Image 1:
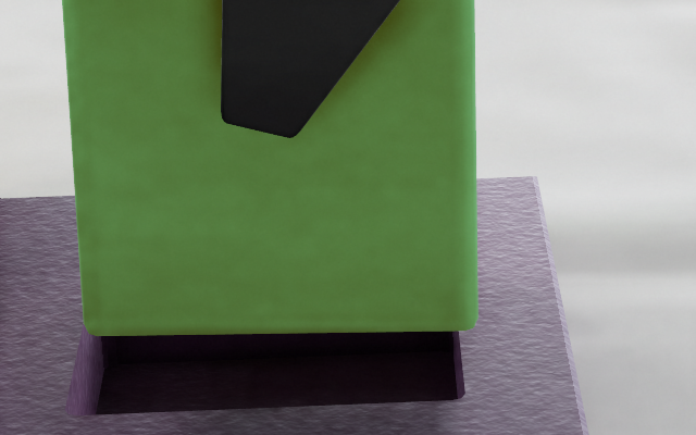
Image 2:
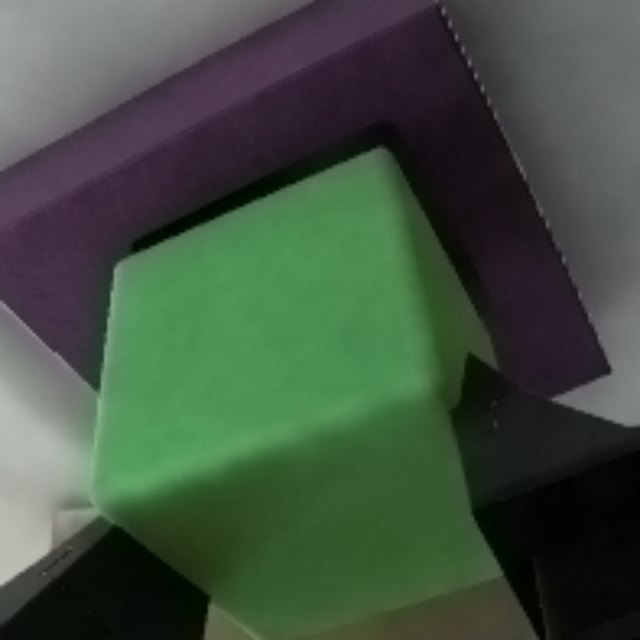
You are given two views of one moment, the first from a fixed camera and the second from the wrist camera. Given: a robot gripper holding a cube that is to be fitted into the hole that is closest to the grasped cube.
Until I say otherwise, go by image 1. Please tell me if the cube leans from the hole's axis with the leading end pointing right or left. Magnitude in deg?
1 deg left
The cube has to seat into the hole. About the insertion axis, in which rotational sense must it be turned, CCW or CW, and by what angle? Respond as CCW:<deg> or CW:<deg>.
CCW:2
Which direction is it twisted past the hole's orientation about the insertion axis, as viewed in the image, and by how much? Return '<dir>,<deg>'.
clockwise,2
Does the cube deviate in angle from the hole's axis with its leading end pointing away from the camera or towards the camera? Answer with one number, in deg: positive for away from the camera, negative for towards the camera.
-1
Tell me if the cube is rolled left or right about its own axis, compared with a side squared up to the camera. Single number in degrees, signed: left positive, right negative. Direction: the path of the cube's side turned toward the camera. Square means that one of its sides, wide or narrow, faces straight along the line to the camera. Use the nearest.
4
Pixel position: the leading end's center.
[289, 265]
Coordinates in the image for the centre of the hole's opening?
[269, 326]
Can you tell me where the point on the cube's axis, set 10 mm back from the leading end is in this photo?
[287, 207]
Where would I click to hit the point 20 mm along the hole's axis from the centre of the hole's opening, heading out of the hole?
[262, 211]
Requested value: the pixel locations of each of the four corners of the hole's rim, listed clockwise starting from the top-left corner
[96, 262], [449, 248], [466, 399], [63, 416]
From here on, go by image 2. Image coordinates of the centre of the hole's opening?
[322, 277]
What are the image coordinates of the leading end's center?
[311, 300]
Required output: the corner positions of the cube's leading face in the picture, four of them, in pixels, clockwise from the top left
[113, 260], [385, 140], [489, 335], [254, 424]
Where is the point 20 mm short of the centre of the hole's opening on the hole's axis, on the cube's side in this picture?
[331, 343]
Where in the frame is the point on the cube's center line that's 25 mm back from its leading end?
[320, 389]
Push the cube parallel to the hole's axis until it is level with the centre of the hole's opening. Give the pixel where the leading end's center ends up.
[307, 269]
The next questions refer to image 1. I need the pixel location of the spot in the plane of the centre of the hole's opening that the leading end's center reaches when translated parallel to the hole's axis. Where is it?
[292, 321]
